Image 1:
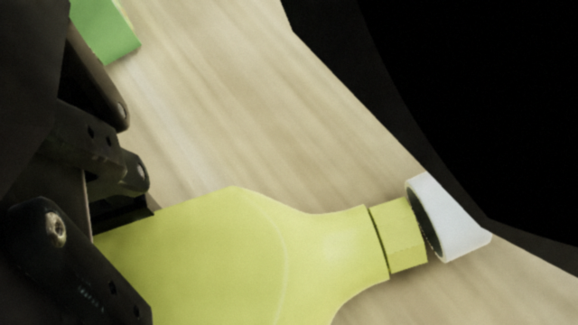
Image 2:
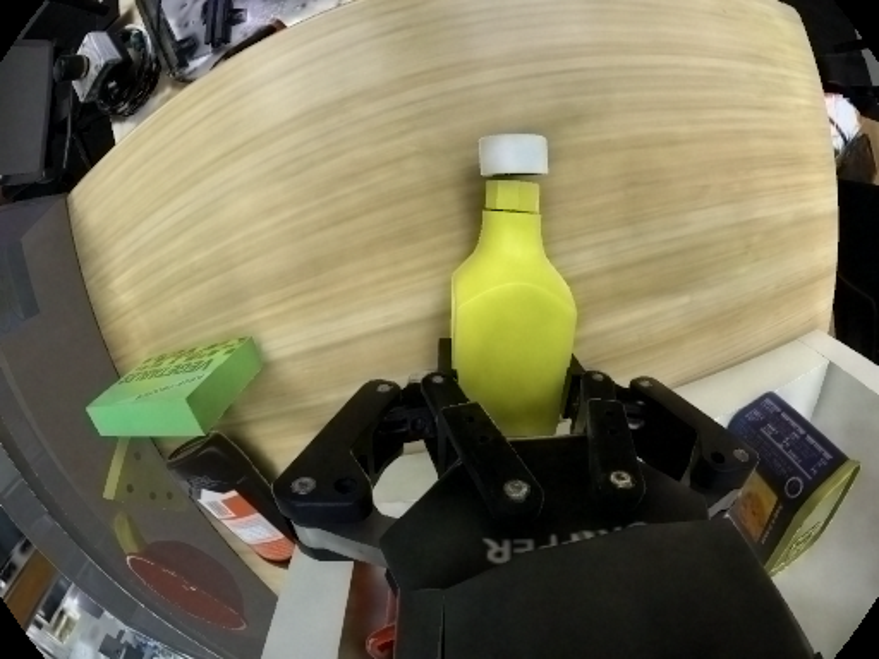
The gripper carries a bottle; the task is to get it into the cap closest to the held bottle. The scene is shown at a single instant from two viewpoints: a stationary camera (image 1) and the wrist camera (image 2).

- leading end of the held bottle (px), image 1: (414, 228)
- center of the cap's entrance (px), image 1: (424, 221)
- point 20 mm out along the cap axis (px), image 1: (363, 250)
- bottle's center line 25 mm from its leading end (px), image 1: (335, 255)
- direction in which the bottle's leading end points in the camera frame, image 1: [0.95, -0.32, -0.02]
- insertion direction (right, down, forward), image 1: [0.90, -0.43, -0.01]
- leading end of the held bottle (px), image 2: (513, 182)
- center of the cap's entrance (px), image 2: (514, 174)
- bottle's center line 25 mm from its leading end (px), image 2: (510, 243)
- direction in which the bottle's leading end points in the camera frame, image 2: [0.02, -0.94, -0.34]
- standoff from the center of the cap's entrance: 3.4 mm
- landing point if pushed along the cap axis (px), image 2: (513, 174)
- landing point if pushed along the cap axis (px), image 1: (424, 224)
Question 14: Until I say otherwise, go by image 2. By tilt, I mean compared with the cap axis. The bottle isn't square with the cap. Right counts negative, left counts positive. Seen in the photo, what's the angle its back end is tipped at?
5°
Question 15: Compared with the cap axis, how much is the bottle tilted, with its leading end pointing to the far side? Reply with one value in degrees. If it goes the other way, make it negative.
4
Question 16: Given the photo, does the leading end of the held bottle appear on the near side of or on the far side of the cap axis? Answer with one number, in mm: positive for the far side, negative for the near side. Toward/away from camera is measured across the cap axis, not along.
2.1
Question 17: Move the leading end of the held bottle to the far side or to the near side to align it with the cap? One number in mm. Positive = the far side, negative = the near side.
-2.1
